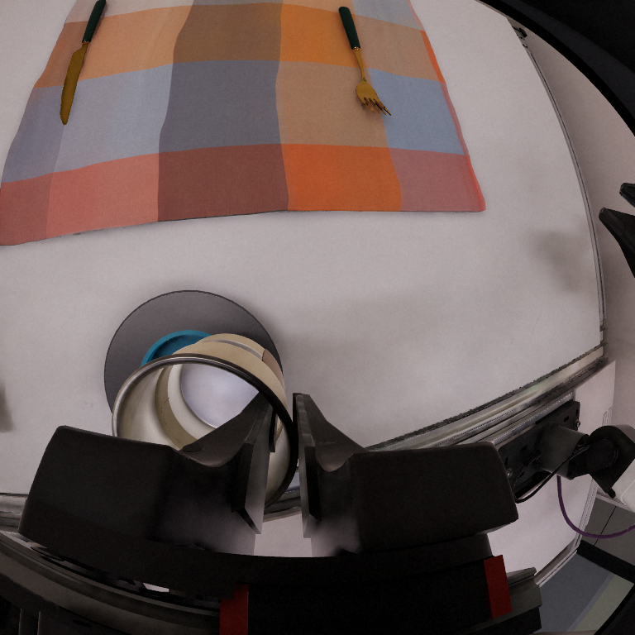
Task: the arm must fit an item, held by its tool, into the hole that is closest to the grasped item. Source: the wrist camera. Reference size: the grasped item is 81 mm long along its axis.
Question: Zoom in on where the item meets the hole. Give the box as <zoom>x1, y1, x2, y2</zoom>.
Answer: <zoom>100, 270, 390, 560</zoom>
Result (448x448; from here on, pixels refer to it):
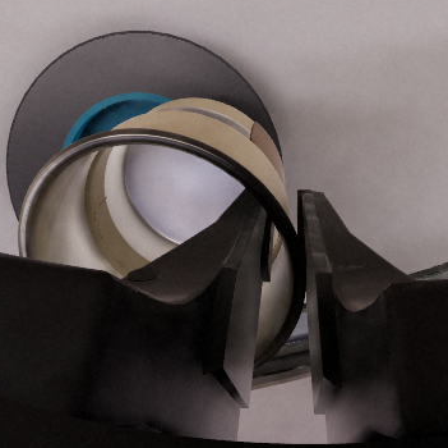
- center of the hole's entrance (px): (140, 178)
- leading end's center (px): (199, 177)
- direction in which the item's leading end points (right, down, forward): [-0.11, -0.12, 0.99]
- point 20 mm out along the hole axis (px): (135, 189)

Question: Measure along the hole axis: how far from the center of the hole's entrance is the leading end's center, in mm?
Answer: Unclear when looking along the axis: probably 0 to 22 mm. A look from the side would settle it.
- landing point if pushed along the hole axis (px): (199, 170)
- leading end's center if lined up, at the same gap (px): (136, 186)
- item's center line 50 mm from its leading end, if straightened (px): (201, 212)

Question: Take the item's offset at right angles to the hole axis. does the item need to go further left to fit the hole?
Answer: yes

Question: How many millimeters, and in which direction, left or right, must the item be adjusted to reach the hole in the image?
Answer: 26.2 mm, left

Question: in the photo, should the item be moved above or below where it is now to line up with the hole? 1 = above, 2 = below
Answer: 2

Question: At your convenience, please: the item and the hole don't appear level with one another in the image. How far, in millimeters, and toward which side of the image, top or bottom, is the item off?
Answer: Toward the top, 3.3 mm

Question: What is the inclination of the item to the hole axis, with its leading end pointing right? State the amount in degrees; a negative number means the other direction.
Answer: 10

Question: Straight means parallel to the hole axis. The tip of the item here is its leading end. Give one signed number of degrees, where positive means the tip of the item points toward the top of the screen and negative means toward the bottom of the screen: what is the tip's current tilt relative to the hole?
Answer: 7

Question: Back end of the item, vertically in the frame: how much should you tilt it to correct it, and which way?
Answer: 7°, up
